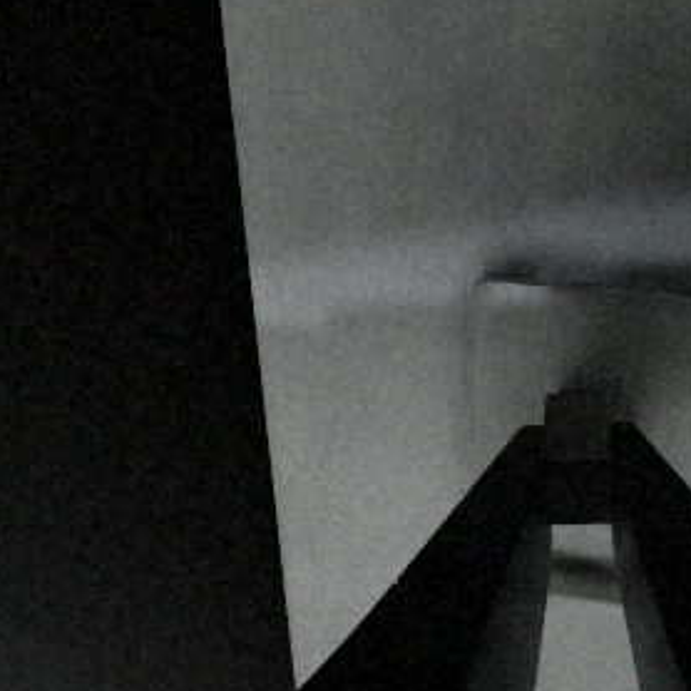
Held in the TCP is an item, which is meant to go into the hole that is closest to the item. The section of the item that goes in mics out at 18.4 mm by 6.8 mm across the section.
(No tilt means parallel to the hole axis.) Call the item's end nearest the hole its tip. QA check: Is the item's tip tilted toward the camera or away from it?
The tip is tilted 6° away from the camera.

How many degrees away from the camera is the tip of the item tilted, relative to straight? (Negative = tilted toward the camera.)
6°

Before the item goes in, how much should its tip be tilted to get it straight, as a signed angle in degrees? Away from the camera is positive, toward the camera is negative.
-6°

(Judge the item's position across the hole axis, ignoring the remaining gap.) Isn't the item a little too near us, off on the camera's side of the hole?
No

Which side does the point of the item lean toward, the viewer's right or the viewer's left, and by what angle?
The viewer's left, 3°

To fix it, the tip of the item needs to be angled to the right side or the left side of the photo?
It needs to be angled to the right side.

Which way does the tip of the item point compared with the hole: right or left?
Left

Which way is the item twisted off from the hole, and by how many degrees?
Counterclockwise, 9°

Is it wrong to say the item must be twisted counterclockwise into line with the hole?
Yes

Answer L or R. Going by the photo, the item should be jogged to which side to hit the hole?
R

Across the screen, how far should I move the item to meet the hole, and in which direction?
3.3 mm to the right

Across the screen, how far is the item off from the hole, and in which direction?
3.3 mm to the left
